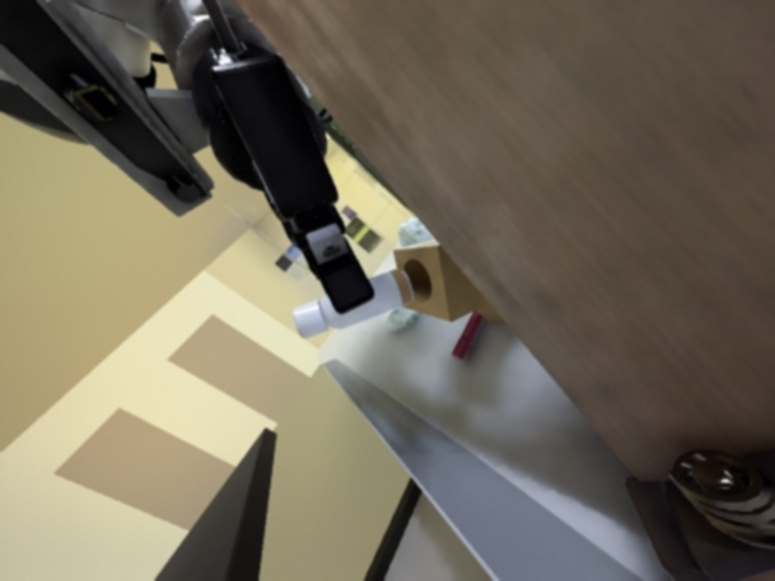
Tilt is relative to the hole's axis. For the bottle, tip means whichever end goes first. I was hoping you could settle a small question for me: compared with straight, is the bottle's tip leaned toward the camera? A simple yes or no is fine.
Yes
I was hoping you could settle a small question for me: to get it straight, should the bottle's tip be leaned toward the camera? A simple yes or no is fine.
No
